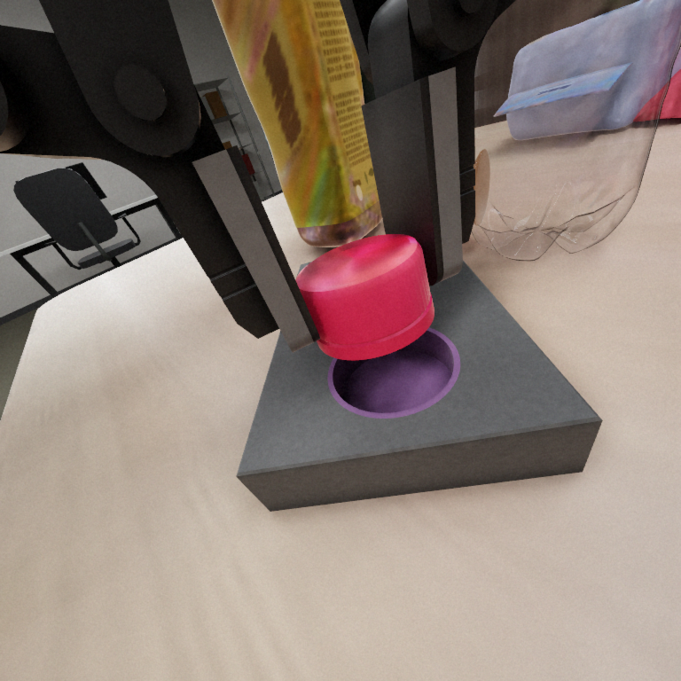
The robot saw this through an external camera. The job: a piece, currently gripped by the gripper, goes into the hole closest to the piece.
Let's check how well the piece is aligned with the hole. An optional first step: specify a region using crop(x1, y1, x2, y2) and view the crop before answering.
crop(230, 170, 530, 470)
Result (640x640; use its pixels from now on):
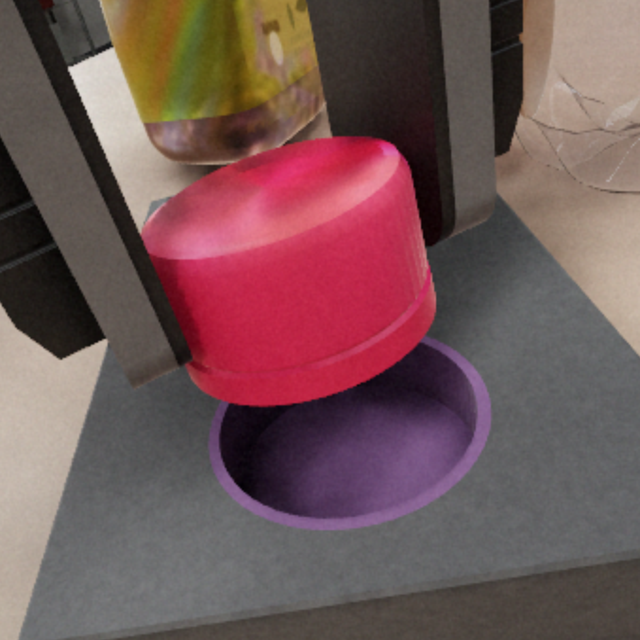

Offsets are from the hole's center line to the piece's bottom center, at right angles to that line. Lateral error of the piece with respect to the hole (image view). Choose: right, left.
Left

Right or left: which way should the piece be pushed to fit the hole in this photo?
It should be pushed to the right.

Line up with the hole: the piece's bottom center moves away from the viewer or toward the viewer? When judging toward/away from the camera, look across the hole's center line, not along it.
toward

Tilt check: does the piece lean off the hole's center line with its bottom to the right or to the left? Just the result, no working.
right

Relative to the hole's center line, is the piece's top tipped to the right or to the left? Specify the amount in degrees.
1.9° left

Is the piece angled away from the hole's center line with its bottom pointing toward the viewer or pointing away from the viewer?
toward
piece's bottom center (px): [305, 321]
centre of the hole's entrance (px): [340, 412]
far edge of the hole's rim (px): [321, 339]
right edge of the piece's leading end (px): [433, 284]
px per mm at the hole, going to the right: 7.9
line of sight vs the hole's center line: 47.9°
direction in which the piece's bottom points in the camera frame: [0.31, 0.79, 0.53]

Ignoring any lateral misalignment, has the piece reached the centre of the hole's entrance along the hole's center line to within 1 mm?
no
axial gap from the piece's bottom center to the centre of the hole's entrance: 13.7 mm
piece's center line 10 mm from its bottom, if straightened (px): [285, 247]
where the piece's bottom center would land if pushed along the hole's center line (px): [327, 406]
